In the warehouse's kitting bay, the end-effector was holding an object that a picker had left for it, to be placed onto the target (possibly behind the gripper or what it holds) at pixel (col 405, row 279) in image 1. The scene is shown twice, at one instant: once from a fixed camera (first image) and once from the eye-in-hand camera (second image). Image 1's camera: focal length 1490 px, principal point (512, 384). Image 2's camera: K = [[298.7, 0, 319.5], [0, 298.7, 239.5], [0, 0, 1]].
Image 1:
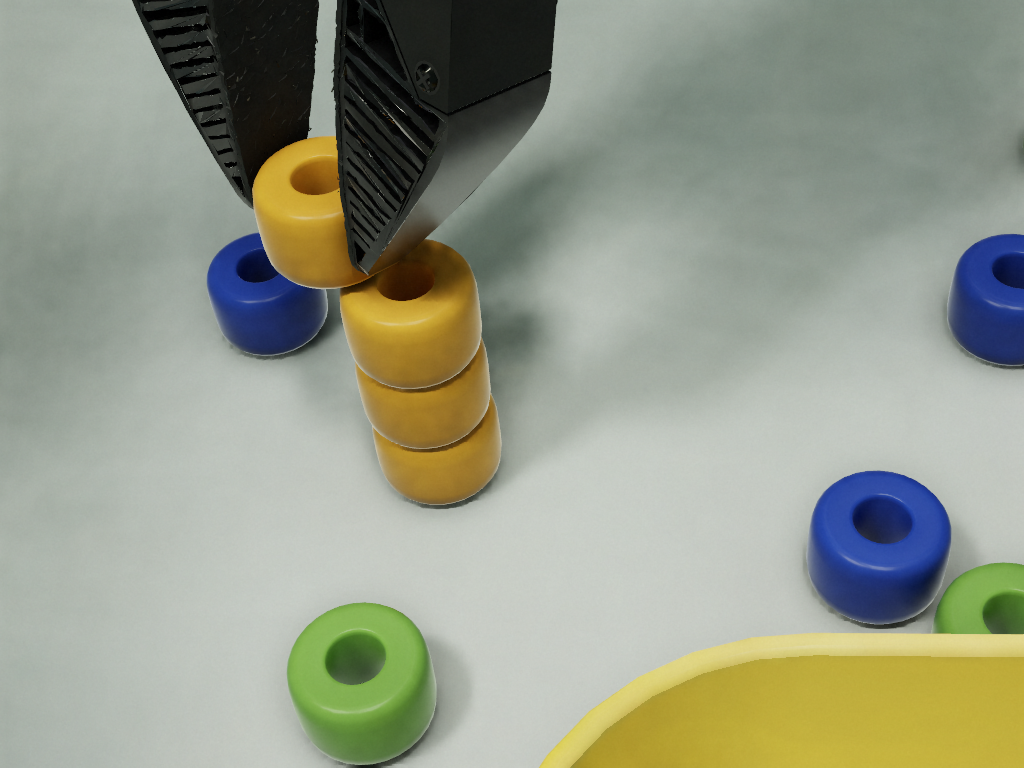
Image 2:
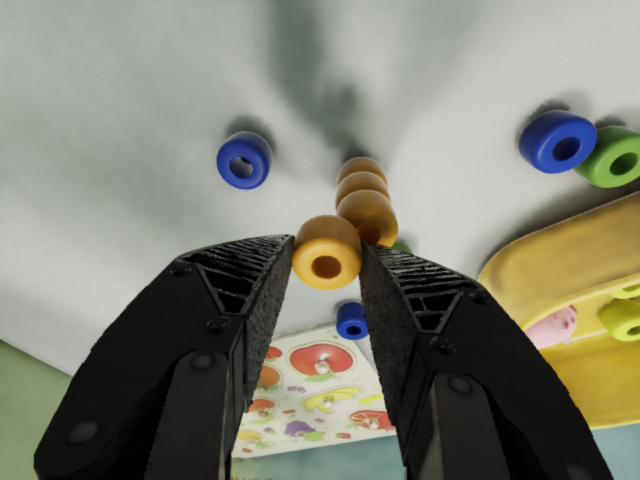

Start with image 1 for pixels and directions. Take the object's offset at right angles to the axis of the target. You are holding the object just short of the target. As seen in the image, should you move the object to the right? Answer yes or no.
Yes
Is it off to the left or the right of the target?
left
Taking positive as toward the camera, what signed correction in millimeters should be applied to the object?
+11.9 mm
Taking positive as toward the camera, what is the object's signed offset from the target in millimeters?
-11.9 mm
